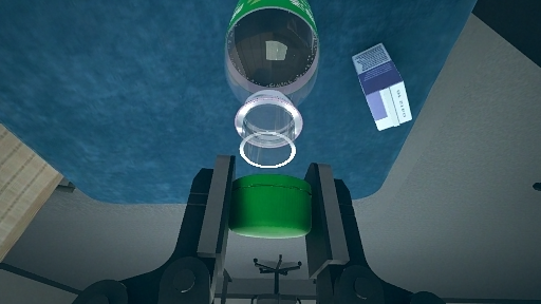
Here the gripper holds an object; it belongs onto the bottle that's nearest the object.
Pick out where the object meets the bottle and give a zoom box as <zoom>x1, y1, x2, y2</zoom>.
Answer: <zoom>180, 120, 350, 290</zoom>
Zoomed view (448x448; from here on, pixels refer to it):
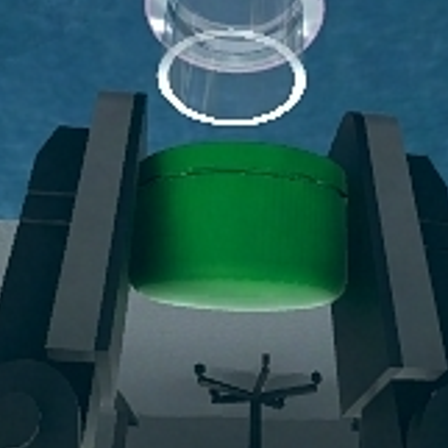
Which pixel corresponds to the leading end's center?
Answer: (240, 177)
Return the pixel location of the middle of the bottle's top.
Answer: (231, 81)
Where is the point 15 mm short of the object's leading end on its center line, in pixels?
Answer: (237, 282)
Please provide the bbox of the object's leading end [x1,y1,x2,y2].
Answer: [136, 140, 345, 204]
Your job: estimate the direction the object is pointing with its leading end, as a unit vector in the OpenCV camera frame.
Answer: [0.03, -0.90, 0.43]
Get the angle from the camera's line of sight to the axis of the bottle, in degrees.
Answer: 49°
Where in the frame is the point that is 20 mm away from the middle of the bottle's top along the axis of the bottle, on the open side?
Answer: (226, 183)
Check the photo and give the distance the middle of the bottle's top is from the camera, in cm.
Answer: 11.1 cm
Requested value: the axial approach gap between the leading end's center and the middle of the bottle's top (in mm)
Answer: 19.9 mm
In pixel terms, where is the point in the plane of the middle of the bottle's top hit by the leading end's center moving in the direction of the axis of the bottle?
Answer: (243, 75)
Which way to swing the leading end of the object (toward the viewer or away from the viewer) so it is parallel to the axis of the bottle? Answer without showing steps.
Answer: away
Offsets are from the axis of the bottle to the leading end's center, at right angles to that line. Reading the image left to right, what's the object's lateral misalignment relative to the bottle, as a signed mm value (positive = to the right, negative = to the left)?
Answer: +2.0 mm
